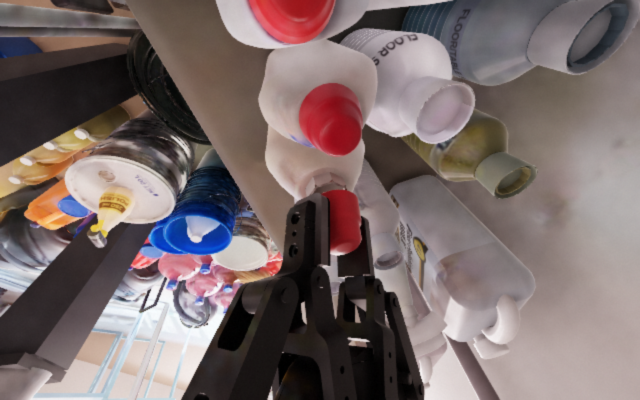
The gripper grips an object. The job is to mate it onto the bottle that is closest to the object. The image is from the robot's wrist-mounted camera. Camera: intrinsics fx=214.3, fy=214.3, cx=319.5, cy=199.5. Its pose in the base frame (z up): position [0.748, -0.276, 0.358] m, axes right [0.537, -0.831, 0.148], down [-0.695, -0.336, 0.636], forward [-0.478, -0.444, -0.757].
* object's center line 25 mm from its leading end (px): (342, 242)
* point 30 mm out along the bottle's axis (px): (338, 233)
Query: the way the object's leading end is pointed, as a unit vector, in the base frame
[0.09, 0.16, -0.98]
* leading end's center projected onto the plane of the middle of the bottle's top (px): (328, 199)
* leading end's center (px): (331, 208)
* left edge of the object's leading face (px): (304, 216)
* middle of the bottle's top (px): (328, 199)
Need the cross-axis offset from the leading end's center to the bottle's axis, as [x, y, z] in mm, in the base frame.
[-0.3, 0.0, 0.0]
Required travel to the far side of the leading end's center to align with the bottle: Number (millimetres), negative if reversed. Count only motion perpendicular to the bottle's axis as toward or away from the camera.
0
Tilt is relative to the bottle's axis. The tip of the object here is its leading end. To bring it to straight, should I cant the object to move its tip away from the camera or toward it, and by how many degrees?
Tip away from the camera, 10°
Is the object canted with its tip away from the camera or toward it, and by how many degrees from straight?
Tip toward the camera, 10°
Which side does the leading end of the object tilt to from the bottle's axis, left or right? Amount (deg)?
left, 2°
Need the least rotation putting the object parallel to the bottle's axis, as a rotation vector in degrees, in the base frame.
[-9, 5, 0]
